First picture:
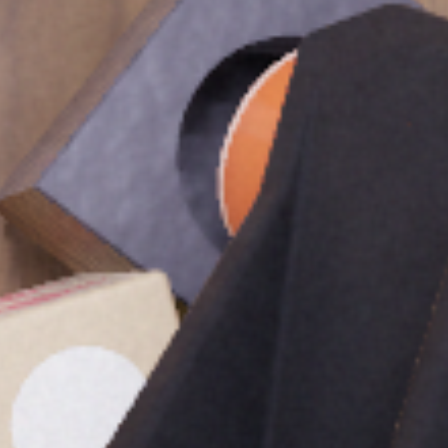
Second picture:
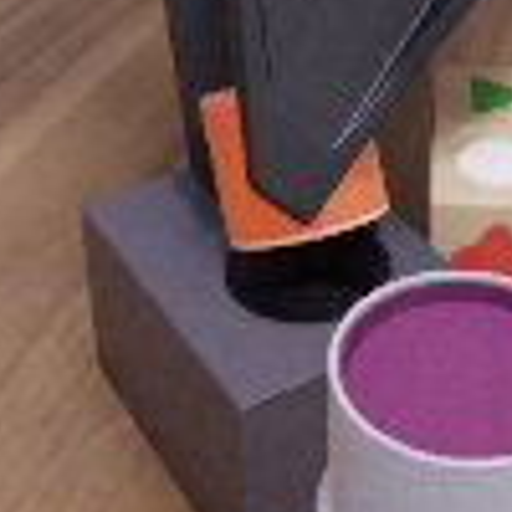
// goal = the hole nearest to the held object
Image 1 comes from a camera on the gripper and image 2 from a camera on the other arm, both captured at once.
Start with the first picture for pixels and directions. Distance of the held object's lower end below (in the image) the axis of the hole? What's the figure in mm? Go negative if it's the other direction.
0.8
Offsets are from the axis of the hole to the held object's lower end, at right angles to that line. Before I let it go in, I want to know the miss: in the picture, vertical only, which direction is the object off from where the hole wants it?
Down
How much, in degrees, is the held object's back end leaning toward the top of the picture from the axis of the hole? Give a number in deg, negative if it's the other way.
-23.9
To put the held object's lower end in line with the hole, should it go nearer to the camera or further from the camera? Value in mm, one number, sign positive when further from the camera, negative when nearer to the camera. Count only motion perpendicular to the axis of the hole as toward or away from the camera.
0.3
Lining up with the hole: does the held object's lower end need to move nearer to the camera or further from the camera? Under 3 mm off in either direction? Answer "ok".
ok
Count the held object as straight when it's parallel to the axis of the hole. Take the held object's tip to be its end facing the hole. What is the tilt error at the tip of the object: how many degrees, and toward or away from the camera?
16.6° toward the camera
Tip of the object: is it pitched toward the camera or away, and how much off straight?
Toward, 16.6°
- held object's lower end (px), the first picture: (317, 158)
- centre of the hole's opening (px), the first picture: (296, 156)
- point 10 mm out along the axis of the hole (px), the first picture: (323, 149)
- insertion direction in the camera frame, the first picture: [-0.35, 0.19, 0.92]
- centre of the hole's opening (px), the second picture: (308, 267)
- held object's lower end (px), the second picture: (310, 225)
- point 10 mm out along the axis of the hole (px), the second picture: (307, 219)
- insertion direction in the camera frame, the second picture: [-0.02, 0.90, 0.44]
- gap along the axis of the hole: 8.3 mm
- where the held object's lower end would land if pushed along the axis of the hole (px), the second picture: (310, 264)
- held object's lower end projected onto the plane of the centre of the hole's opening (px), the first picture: (295, 163)
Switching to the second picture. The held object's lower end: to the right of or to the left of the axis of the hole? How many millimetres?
0.4 mm right
